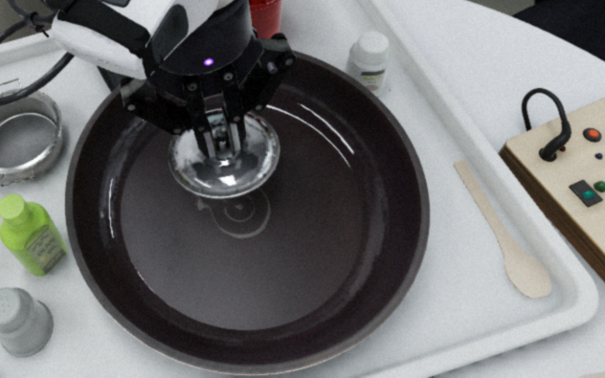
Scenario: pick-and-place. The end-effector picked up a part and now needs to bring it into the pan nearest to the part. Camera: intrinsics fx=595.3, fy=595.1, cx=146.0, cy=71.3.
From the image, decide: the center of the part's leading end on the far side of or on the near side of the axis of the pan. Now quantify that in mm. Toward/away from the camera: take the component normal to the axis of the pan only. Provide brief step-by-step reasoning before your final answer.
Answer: Lower end at (223, 151), pan at (238, 178)
Gap along the axis ≈ 31.4 mm
Pushed straight in, it lands at (223, 168)
Its miss has a component of 9.3 px to the far side
Scale that way ≈ 1.01 px/mm
Offset = 9.3 / 1.01 = 9.2 mm
Answer: 9.2 mm to the far side
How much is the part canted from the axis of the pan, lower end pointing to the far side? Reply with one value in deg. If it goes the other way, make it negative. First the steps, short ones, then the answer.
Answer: If it were straight, the part would be seen about 30° from end-on
It's seen about 37° from end-on
Its upper end leans 37 - 30 = 7° to the far side, so its lower end points to the near side
Answer: -7
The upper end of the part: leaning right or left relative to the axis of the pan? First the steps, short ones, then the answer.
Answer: Lower end at (223, 151)
20 mm back along its center line: (219, 137)
If it were straight, that would be at (222, 139)
The difference has a component of 2.9 px left
At about 1.22 px/mm, that's 2.9 / 1.22 = 2.4 mm
Its upper end leans asin(2.4 / 20) = 7° that way, so its lower end points right
Answer: left
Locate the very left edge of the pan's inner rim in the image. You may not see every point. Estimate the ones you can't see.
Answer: (71, 175)
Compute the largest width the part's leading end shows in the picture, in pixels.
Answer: 112
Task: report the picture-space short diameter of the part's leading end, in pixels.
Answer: 90
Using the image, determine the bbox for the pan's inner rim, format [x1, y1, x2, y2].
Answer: [73, 46, 420, 364]
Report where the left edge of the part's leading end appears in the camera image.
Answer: (168, 154)
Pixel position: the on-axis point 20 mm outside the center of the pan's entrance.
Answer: (238, 167)
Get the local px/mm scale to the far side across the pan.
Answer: 1.0
